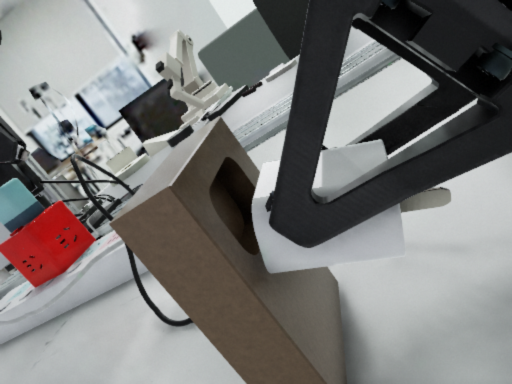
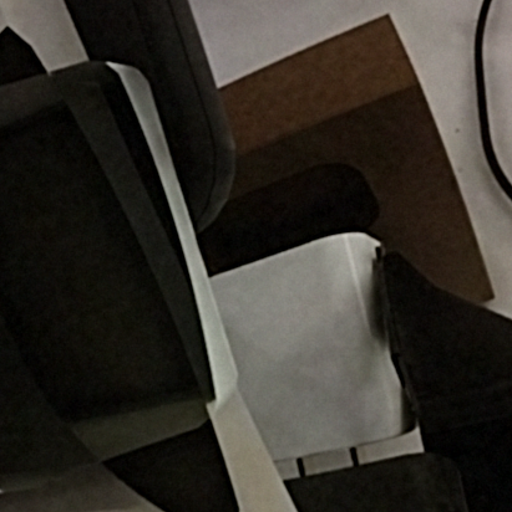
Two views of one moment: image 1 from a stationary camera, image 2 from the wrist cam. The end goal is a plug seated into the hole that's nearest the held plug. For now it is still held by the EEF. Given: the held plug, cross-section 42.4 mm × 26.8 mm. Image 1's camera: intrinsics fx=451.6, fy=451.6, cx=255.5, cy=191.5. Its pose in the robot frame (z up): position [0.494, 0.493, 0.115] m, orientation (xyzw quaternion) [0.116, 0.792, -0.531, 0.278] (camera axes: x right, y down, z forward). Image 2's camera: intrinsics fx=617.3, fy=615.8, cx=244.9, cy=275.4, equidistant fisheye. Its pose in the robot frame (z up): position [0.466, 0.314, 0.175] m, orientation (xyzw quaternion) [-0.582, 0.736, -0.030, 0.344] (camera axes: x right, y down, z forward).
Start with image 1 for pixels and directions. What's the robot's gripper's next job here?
Swing the plug's back end 20 degrees up in the image and 5 degrees closer to the camera, pivoting on its leading end. Turn it 4 degrees clockwise, as seen from its back end. Move the plug 8.1 mm up in the image. Then guide it straight in.
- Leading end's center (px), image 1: x=267, y=213
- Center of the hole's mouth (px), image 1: x=241, y=202
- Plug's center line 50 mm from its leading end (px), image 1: x=419, y=189
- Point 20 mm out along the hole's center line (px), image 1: x=289, y=174
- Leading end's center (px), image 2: x=287, y=267
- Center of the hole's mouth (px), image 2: x=281, y=223
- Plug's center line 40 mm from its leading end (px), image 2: x=327, y=438
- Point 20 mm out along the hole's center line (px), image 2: x=293, y=300
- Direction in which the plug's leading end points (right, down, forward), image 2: [-0.21, -0.95, 0.23]
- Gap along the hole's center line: 6.5 mm
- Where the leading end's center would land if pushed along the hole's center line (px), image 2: x=283, y=244
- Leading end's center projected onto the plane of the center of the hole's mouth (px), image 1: x=252, y=222
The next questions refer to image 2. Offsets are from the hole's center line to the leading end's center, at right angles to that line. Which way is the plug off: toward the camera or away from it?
Away from the camera, 8.1 mm.
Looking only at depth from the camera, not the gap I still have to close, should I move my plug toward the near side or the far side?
Toward the near side.
